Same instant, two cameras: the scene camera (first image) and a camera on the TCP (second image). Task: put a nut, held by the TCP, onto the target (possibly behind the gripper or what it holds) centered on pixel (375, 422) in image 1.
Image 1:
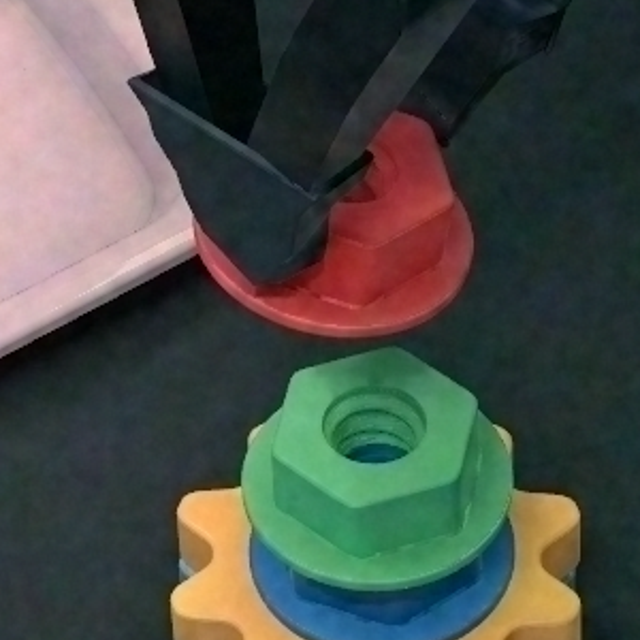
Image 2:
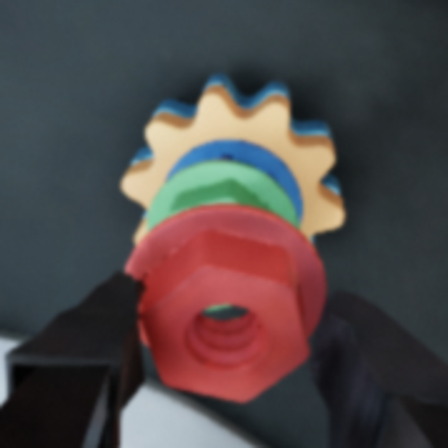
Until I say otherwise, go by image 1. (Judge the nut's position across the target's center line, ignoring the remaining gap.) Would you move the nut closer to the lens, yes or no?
Yes

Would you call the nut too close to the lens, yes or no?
No

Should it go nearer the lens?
Yes

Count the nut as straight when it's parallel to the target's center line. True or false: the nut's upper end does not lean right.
false

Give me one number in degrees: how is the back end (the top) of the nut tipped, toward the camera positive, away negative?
-2°

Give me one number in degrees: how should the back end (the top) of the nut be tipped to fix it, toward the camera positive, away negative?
+2°

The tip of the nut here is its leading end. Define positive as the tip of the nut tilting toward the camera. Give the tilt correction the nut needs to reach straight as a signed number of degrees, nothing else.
-2

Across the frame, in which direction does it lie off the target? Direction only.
left
